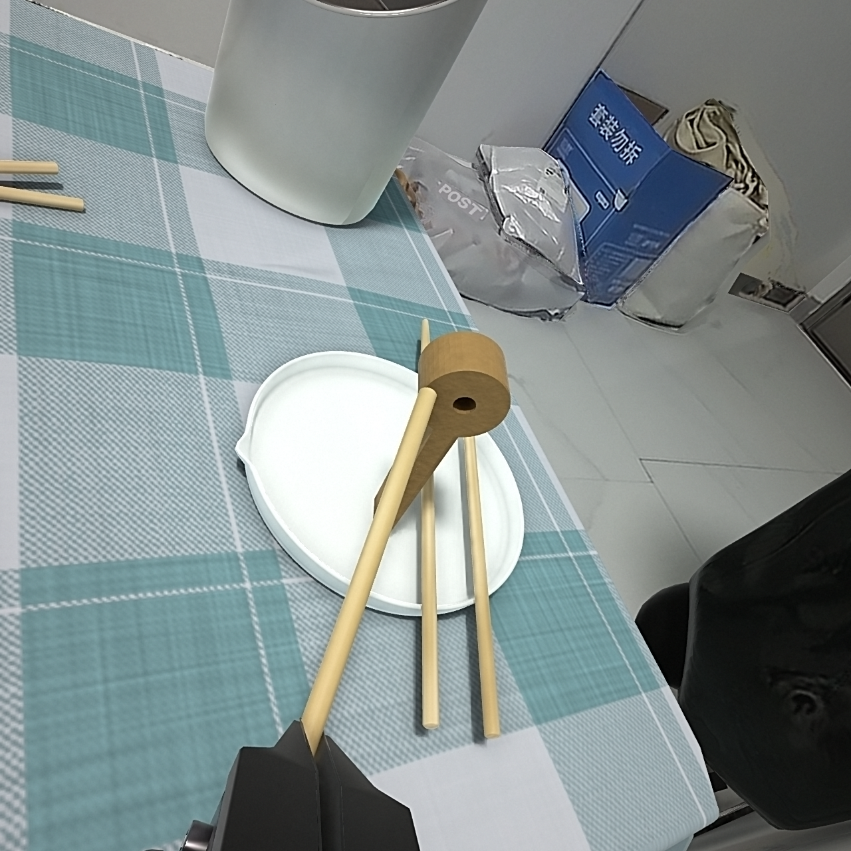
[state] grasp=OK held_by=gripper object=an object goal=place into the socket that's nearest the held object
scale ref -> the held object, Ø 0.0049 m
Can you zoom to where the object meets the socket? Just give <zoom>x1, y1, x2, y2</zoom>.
<zoom>320, 290, 510, 480</zoom>
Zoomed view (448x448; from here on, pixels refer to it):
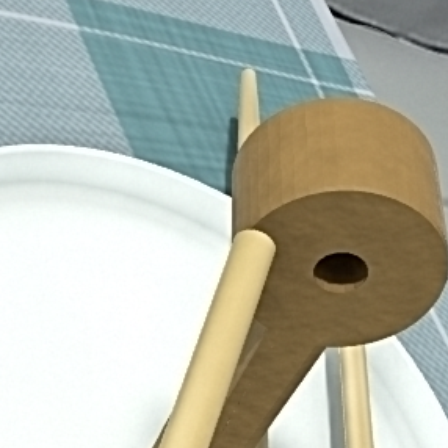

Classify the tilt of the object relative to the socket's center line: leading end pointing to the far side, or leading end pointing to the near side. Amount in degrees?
11.4° to the near side

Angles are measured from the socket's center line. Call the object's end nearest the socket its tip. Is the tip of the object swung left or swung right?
It's swung right.

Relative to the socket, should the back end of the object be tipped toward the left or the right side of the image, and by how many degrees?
Toward the right side, 16.8 degrees

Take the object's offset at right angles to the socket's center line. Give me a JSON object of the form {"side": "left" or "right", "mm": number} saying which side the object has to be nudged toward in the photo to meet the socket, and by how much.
{"side": "right", "mm": 10.0}

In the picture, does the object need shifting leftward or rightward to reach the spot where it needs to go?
It needs shifting rightward.

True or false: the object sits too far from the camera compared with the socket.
False

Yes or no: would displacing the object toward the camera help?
No

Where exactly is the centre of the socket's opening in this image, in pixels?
[340, 272]

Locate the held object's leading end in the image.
[256, 240]

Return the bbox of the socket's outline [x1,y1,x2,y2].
[313, 252, 368, 292]

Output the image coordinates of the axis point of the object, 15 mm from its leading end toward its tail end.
[219, 346]

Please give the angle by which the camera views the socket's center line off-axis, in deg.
43.4

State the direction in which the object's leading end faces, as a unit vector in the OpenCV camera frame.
[0.27, -0.81, 0.52]

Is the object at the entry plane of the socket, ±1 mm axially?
No

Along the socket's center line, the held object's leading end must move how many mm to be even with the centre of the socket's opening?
9.0 mm

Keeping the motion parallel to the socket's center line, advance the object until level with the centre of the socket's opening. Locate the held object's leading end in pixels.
[255, 189]

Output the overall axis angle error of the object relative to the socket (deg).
20.2
